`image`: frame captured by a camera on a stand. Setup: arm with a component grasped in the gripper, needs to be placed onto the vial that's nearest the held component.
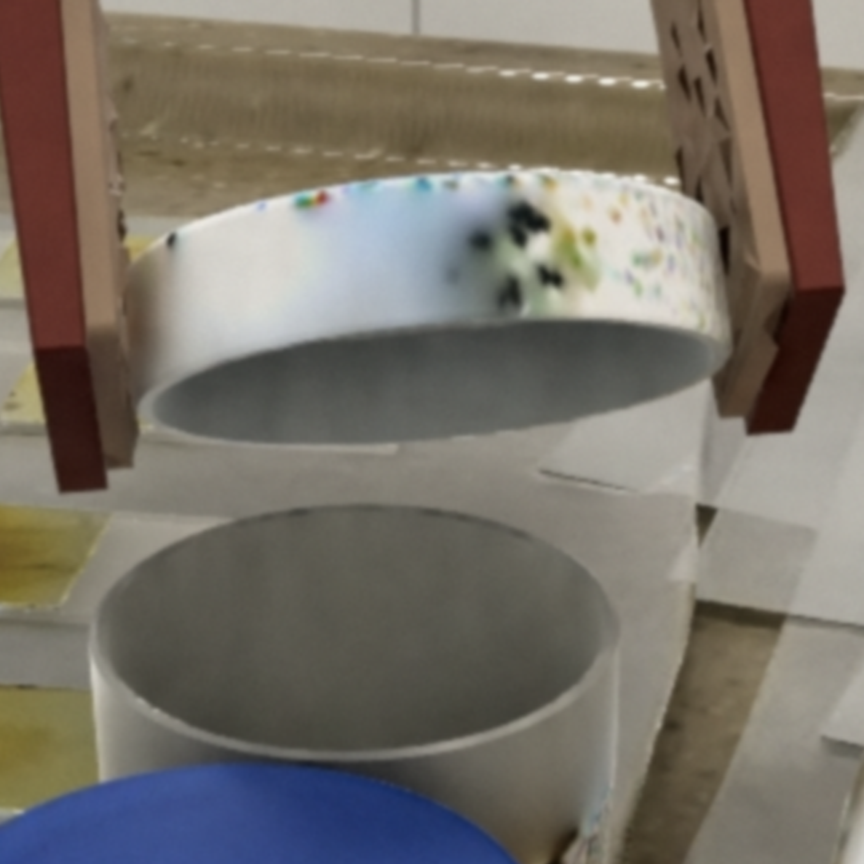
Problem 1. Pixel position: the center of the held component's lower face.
(434, 388)
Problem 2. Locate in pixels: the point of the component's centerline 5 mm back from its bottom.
(427, 319)
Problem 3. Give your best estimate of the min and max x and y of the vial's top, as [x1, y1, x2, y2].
[89, 500, 621, 756]
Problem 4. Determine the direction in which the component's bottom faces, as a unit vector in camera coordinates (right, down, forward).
[0.10, 0.99, -0.13]
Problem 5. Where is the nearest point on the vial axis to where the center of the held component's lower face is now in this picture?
(350, 396)
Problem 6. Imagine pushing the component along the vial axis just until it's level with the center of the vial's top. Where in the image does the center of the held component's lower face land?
(437, 608)
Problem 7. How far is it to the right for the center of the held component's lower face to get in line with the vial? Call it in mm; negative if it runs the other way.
-6.0
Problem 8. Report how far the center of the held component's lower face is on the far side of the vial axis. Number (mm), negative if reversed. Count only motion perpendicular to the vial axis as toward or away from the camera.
1.3
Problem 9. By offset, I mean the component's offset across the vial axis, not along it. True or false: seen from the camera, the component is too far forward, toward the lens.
False
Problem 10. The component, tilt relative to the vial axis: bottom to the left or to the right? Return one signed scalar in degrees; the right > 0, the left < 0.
4
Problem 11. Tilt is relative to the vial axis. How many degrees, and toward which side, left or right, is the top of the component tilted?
4 degrees, left
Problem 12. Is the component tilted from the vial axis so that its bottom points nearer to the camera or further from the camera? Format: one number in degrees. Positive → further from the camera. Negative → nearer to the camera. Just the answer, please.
-36
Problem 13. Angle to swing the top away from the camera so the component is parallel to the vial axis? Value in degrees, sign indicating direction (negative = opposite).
-36
